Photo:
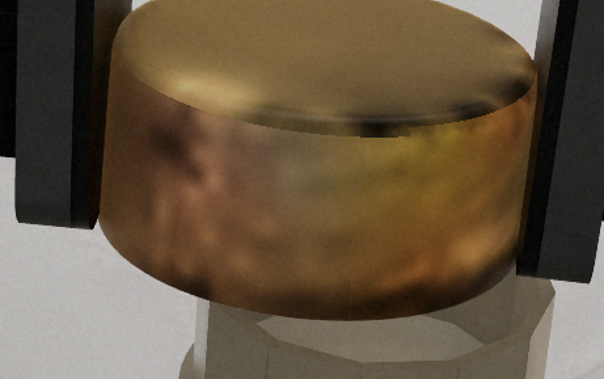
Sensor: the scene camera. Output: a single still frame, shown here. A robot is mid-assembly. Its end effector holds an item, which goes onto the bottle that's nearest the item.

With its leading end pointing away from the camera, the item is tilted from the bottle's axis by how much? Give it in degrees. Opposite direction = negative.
-5

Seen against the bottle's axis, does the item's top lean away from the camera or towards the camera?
away

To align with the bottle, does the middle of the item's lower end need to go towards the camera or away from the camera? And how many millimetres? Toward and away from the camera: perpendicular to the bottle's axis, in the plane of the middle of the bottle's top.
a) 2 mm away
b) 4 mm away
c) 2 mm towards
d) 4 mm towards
a

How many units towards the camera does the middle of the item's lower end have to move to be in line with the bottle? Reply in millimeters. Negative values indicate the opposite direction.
-2

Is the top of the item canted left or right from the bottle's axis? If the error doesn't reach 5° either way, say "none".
none
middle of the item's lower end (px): (310, 224)
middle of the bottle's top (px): (378, 272)
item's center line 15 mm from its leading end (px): (325, 78)
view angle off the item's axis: 66°
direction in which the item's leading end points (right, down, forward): [-0.11, 0.95, 0.30]
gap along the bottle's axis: 6 mm
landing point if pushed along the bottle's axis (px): (306, 276)
